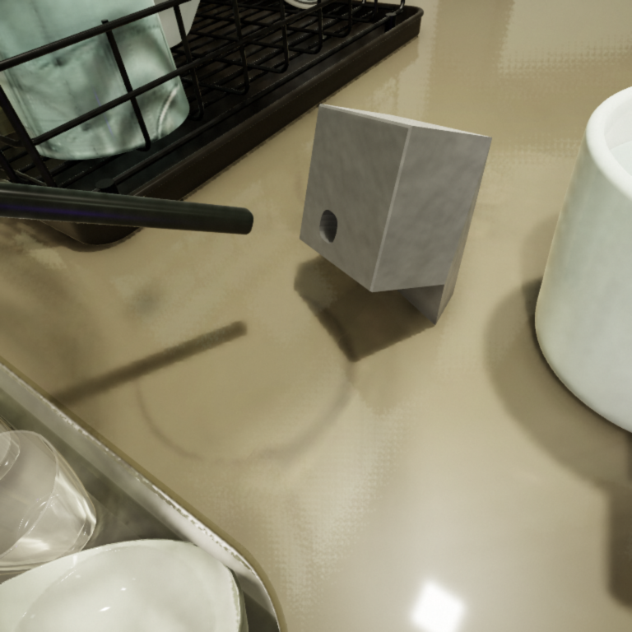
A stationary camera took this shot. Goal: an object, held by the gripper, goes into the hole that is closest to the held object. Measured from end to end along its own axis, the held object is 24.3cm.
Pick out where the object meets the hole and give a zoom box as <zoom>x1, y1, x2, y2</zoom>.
<zoom>170, 140, 380, 350</zoom>
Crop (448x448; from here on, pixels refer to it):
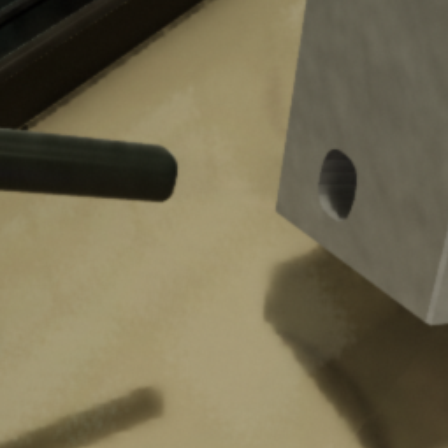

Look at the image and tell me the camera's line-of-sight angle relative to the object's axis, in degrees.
64°

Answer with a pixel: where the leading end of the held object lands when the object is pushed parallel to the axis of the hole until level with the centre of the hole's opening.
(323, 174)

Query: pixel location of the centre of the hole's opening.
(336, 185)

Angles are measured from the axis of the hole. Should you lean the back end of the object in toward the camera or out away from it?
away

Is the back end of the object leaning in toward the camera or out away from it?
toward

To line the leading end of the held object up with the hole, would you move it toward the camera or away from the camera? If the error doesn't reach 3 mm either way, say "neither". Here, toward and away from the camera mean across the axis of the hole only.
Toward

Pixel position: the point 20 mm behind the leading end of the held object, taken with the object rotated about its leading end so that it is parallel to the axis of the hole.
(29, 175)

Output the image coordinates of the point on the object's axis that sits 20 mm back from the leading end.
(31, 162)

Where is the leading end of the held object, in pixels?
(169, 174)

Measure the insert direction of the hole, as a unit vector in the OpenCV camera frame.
[0.85, -0.11, 0.51]

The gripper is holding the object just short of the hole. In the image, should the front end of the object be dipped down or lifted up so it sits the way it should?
up

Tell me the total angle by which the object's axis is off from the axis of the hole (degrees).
6°
